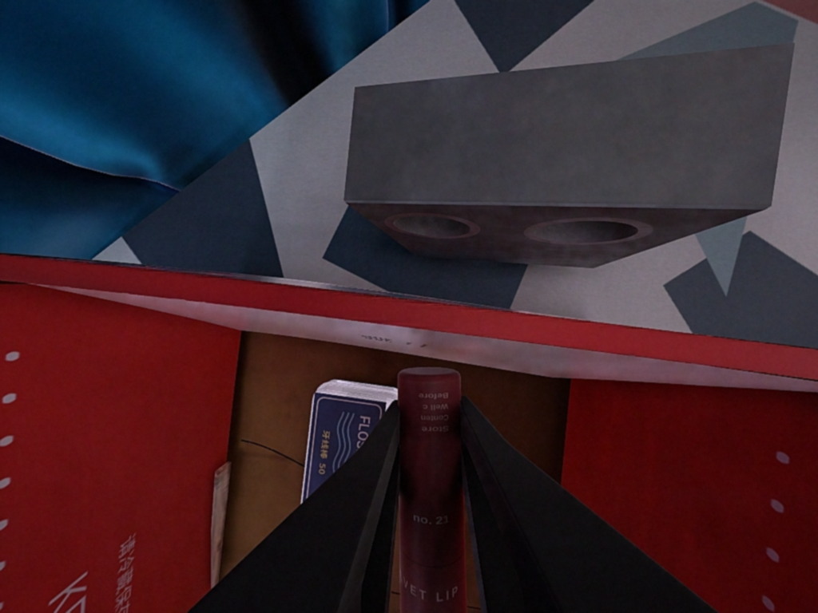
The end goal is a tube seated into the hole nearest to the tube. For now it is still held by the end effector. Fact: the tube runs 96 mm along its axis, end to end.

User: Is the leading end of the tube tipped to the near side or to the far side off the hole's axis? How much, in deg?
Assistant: far side, 5 degrees
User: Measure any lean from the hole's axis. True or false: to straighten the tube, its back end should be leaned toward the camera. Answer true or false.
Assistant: false
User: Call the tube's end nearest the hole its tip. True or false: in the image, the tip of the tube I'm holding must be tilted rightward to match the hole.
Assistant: True
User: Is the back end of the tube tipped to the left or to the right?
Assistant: right
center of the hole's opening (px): (431, 227)
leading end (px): (428, 370)
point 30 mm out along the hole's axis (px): (422, 311)
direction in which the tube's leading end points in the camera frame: [-0.01, -1.00, 0.07]
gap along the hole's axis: 51.1 mm
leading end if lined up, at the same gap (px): (416, 368)
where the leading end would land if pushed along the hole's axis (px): (444, 228)
